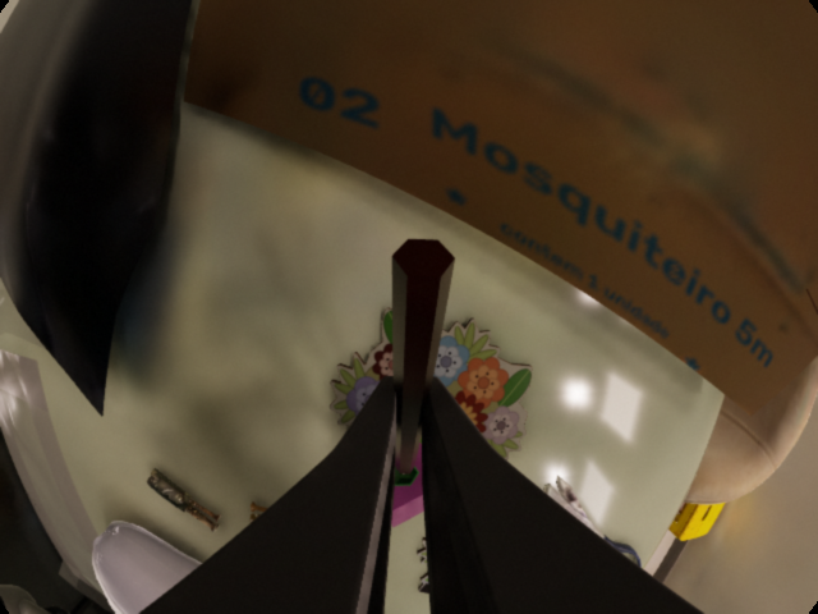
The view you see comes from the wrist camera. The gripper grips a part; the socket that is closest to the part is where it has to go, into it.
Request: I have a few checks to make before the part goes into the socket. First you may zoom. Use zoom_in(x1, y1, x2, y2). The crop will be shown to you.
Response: zoom_in(330, 390, 460, 520)
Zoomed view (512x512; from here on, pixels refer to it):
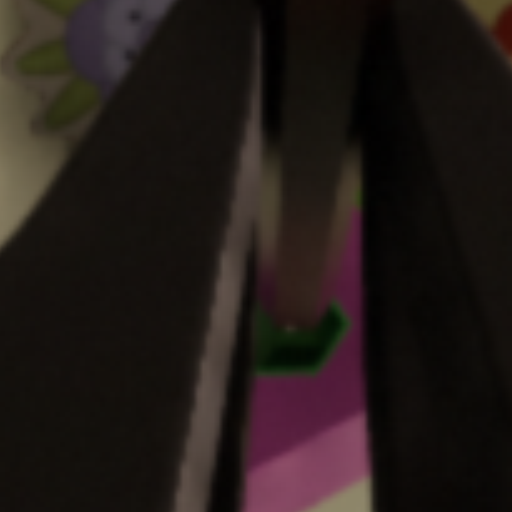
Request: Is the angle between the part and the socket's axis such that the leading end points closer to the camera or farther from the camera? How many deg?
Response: Farther, 9°
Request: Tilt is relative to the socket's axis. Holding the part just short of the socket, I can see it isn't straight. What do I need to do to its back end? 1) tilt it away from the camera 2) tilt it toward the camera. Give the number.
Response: 1
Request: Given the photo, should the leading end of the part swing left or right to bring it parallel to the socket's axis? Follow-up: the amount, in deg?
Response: Right, 3°
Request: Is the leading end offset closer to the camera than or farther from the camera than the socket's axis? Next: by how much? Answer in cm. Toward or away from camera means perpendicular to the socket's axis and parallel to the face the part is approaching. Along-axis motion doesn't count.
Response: Closer, 0.04 cm
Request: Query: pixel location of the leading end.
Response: (292, 326)
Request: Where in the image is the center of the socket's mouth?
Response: (288, 325)
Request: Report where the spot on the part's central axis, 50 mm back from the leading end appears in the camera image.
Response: (305, 190)
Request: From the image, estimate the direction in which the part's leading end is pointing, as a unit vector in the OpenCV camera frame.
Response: [-0.03, 0.63, 0.78]
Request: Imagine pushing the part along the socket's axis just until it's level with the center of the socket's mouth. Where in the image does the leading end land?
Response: (292, 329)
